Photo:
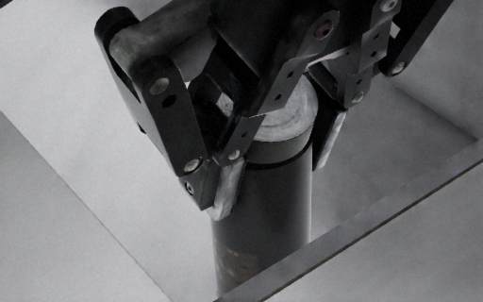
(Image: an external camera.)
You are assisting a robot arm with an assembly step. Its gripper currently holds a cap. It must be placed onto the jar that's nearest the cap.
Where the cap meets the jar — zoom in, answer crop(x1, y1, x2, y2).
crop(120, 50, 310, 240)
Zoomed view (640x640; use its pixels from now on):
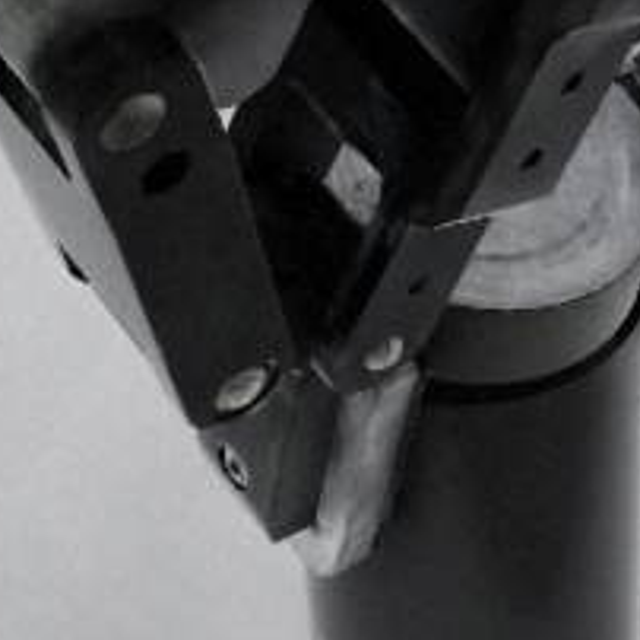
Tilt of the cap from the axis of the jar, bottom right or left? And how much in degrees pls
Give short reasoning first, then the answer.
Bottom at x=456, y=235
10 mm back along its center line: x=473, y=172
If it were straight, that would be at x=454, y=160
The difference has a component of 18.6 px right
At about 9.55 px/mm, that's 18.6 / 9.55 = 1.9 mm
Its tail end leans asin(1.9 / 10) = 11° that way, so its bottom points left
So: 11° left
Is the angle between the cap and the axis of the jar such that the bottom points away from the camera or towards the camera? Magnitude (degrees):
10° away
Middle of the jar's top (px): x=462, y=281
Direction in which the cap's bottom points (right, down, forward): [-0.16, 0.63, 0.76]
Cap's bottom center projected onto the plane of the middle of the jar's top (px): x=458, y=282
